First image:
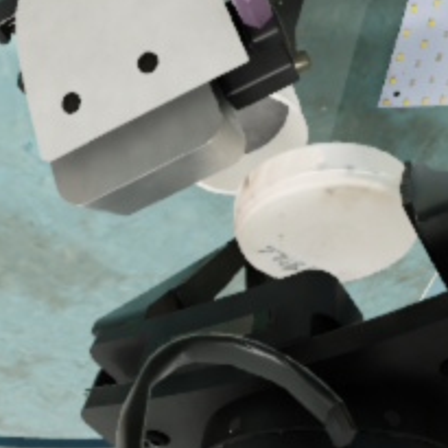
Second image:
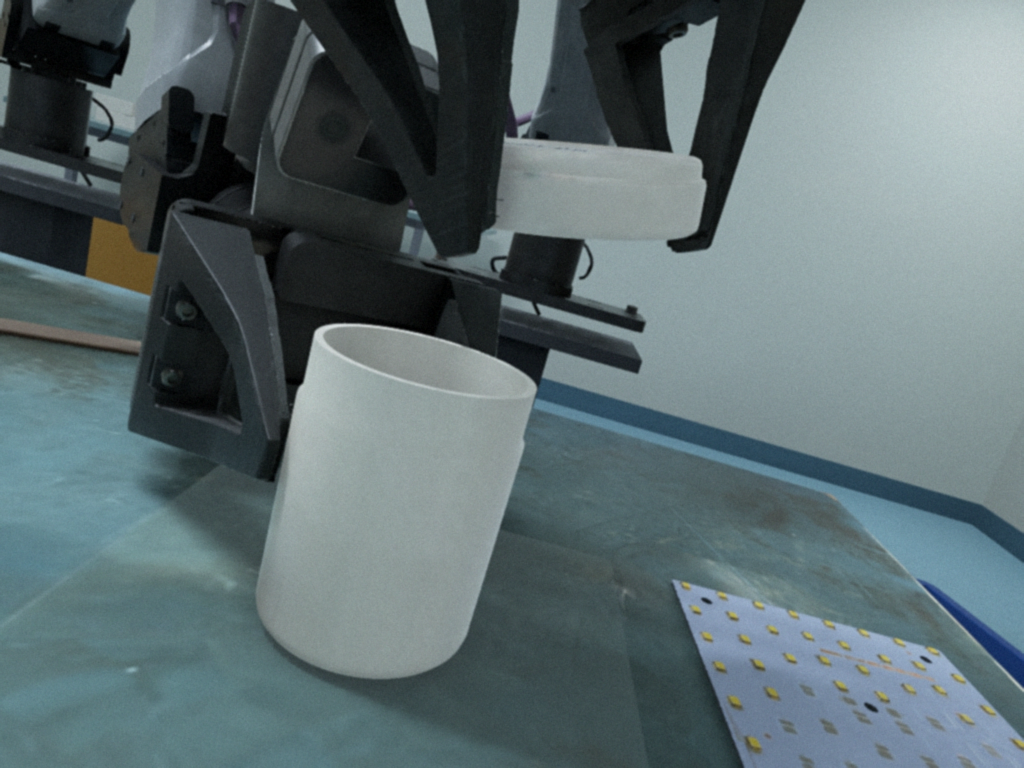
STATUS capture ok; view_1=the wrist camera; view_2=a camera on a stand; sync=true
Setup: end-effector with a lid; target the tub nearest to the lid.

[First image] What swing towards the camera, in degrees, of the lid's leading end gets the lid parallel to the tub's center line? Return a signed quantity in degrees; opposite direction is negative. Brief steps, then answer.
If it were straight, the lid would be seen about 50° from end-on
It's seen about 53° from end-on
Its rear end leans 53 - 50 = 3° farther from the camera, so its leading end points closer to the camera
Answer: -3
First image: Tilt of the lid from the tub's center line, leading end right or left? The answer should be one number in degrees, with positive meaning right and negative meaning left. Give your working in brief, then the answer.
Leading end at (325, 203)
10 mm back along its center line: (328, 227)
If it were straight, that would be at (335, 224)
The difference has a component of 6.6 px left
At about 3.0 px/mm, that's 6.6 / 3.0 = 2.2 mm
Its rear end leans asin(2.2 / 10) = 13° that way, so its leading end points right
Answer: +13
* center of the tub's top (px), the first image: (242, 146)
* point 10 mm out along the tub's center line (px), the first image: (247, 162)
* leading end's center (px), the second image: (560, 217)
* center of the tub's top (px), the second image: (428, 358)
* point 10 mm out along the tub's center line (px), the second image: (438, 317)
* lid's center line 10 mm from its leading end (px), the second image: (564, 172)
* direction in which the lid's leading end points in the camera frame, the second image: [-0.08, 0.93, 0.35]
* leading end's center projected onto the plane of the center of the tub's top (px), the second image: (514, 376)
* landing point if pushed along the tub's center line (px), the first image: (295, 133)
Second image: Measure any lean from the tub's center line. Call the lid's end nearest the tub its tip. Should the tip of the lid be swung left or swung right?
It should be swung left.
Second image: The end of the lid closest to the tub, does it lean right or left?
It leans right.
